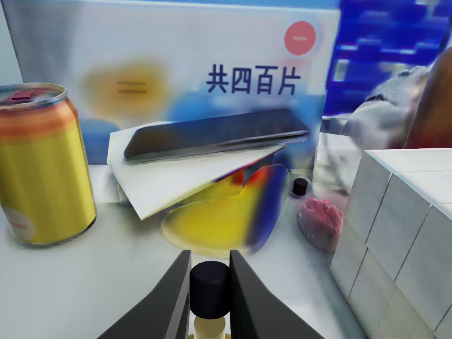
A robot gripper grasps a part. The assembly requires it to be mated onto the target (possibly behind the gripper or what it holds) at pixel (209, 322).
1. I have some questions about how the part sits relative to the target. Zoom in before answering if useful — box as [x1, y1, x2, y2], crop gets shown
[150, 219, 270, 339]
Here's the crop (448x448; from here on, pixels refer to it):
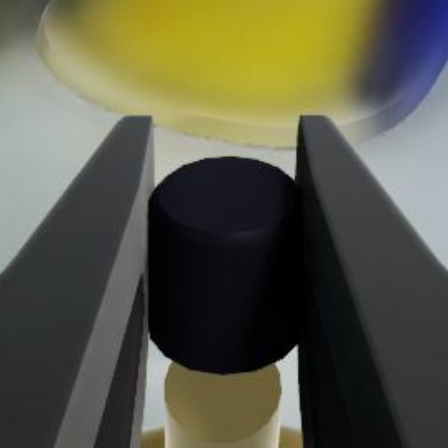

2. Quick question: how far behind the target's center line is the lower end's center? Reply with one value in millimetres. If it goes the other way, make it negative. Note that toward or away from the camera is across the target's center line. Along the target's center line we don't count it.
1.7

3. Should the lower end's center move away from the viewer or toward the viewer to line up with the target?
Toward

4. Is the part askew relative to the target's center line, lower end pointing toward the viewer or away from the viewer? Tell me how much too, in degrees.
Toward, 16°

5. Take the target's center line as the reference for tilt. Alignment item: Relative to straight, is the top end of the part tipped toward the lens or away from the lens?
The top end is tipped 16° away from the lens.

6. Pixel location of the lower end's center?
(226, 323)

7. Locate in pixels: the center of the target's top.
(222, 385)

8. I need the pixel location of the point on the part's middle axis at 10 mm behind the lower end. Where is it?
(227, 230)

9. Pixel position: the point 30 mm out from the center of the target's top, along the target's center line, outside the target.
(228, 163)

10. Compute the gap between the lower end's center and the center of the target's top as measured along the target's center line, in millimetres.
7.0 mm

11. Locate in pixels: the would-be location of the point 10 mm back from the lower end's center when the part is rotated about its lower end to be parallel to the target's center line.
(228, 252)

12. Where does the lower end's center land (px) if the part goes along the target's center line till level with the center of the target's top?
(225, 370)

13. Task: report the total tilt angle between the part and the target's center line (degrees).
16°
